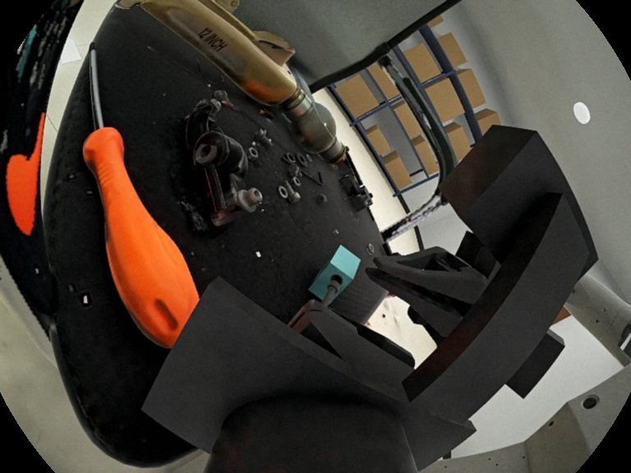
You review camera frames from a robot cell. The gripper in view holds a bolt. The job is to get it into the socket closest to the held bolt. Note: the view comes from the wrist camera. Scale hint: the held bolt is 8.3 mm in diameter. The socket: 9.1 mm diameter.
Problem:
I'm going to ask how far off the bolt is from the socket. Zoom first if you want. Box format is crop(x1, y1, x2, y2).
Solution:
crop(300, 240, 400, 340)
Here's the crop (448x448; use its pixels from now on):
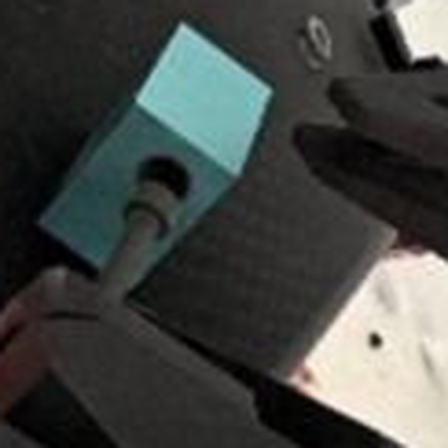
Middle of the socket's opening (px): (163, 180)
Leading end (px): (156, 199)
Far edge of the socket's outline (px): (153, 200)
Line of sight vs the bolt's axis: 49°
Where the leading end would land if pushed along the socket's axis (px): (169, 172)
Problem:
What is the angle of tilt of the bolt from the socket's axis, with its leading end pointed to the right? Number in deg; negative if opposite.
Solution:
1
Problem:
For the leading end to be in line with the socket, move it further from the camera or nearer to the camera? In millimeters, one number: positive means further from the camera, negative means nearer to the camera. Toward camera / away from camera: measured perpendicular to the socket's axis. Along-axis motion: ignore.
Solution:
2.0
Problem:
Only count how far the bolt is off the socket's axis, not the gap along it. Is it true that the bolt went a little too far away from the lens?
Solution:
No
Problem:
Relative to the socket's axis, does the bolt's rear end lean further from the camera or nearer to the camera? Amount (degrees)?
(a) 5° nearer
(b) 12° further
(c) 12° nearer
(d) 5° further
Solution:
b
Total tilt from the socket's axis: 12°
